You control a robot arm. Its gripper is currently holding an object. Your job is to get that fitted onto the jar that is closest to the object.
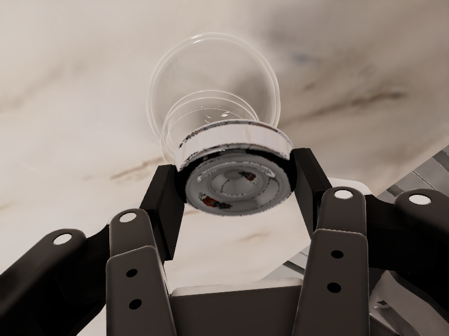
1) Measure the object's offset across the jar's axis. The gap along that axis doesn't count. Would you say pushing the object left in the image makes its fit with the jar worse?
No
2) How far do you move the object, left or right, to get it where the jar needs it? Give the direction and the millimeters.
10 mm left
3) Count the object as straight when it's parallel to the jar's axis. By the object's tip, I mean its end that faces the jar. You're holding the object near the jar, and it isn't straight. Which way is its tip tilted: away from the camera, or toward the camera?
toward
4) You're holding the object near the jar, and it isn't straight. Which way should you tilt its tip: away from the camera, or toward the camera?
away
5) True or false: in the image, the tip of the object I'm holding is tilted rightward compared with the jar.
False
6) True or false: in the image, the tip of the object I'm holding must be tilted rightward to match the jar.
True
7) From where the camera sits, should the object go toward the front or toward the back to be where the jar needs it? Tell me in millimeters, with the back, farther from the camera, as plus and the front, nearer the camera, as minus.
+1 mm
